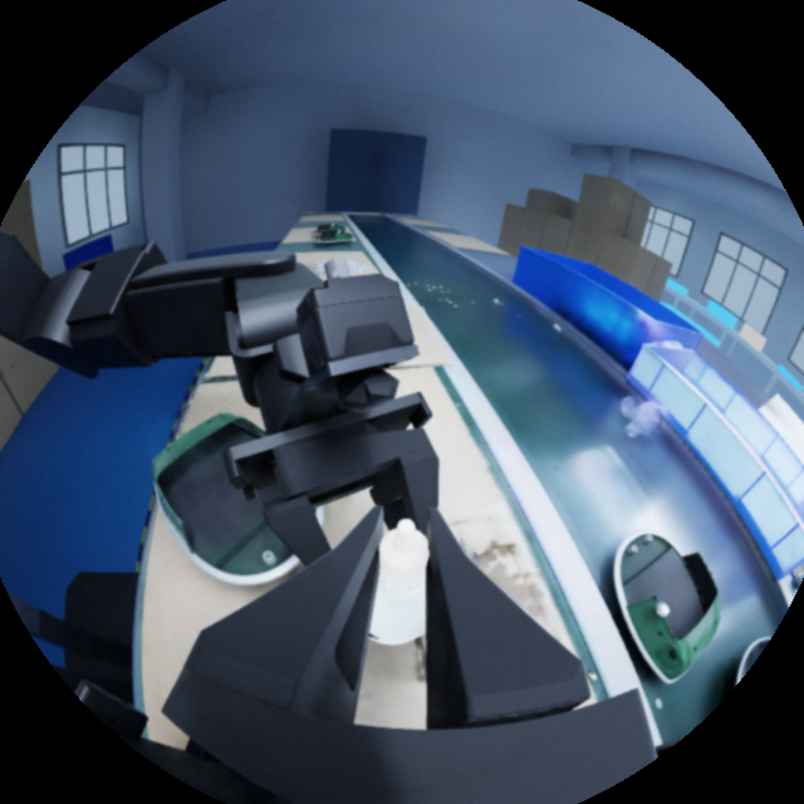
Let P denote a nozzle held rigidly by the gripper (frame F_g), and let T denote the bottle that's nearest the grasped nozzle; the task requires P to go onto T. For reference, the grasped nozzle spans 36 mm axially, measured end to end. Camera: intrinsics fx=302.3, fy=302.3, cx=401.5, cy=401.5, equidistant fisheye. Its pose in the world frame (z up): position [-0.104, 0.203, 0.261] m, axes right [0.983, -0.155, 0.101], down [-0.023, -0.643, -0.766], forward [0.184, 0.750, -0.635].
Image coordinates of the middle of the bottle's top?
(406,575)
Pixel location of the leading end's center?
(403,566)
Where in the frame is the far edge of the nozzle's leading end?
(410,546)
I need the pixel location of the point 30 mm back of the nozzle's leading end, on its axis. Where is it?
(403,532)
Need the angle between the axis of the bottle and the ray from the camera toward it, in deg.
18.7°
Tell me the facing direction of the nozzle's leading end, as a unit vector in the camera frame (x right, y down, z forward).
[0.00, 0.77, 0.64]
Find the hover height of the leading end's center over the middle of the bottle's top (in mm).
1.9 mm
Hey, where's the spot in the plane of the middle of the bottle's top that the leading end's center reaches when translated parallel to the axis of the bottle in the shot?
(402,567)
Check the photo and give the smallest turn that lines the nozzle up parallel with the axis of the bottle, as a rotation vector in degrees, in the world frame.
[1, 6, 0]
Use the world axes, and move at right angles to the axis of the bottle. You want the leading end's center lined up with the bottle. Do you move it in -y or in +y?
-y
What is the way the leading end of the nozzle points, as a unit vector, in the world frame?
[0.10, -0.02, -0.99]
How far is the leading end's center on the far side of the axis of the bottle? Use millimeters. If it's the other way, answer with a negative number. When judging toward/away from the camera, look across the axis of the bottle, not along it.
2.4
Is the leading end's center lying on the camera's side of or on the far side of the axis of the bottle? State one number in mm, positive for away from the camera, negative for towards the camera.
2.4
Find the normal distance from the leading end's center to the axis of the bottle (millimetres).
3.5 mm
